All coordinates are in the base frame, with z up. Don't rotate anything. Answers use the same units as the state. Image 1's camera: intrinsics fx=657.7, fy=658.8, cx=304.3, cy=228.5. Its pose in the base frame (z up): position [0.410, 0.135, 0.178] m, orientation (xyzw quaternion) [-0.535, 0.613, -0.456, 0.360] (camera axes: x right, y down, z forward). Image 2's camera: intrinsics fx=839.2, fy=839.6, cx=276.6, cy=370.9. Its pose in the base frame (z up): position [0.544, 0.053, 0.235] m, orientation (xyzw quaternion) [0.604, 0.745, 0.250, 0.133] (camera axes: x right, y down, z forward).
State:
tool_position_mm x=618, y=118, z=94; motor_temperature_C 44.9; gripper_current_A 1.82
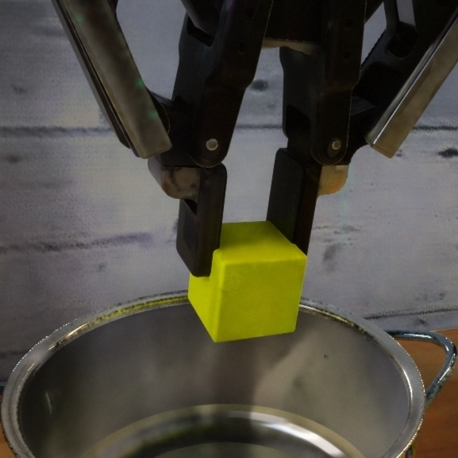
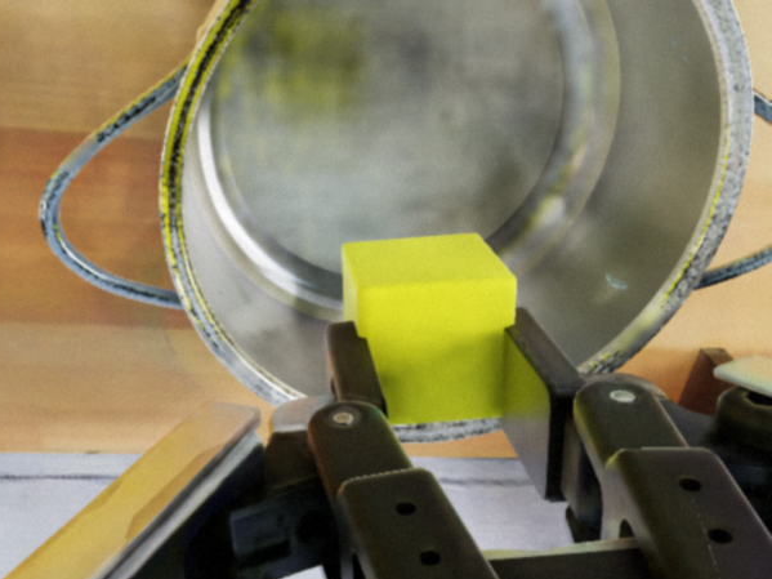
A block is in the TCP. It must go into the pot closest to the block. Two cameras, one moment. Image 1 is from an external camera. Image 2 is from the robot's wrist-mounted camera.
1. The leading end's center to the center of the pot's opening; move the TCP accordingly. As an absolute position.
x=598, y=125, z=82
